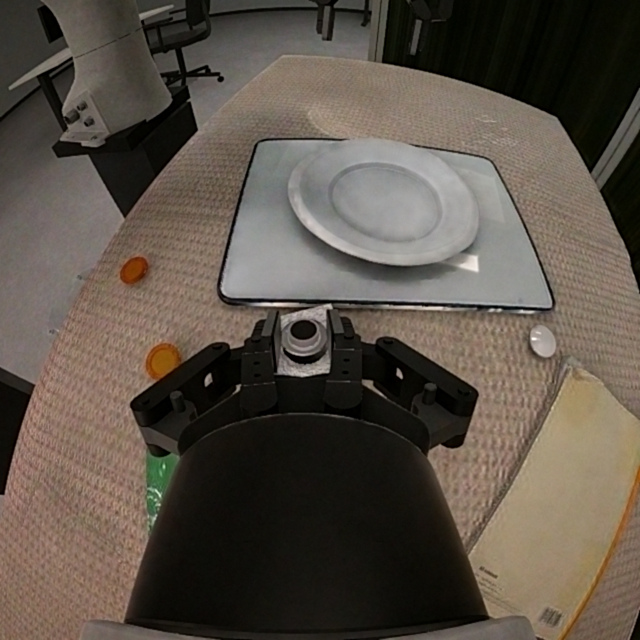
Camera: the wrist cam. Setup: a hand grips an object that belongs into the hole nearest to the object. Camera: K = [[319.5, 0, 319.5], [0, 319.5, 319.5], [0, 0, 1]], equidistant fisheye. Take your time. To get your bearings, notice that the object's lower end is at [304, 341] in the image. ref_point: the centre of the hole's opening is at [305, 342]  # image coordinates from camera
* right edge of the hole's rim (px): [328, 339]
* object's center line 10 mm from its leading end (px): [303, 330]
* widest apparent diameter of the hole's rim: 47 px
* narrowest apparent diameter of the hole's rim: 43 px
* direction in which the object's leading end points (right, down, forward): [0.02, 0.69, 0.72]
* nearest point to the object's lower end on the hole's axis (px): [304, 340]
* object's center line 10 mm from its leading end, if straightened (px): [303, 334]
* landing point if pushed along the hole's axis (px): [304, 342]
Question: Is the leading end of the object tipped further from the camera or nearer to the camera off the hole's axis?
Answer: nearer
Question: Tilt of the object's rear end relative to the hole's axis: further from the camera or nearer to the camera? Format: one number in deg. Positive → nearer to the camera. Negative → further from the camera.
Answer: -17
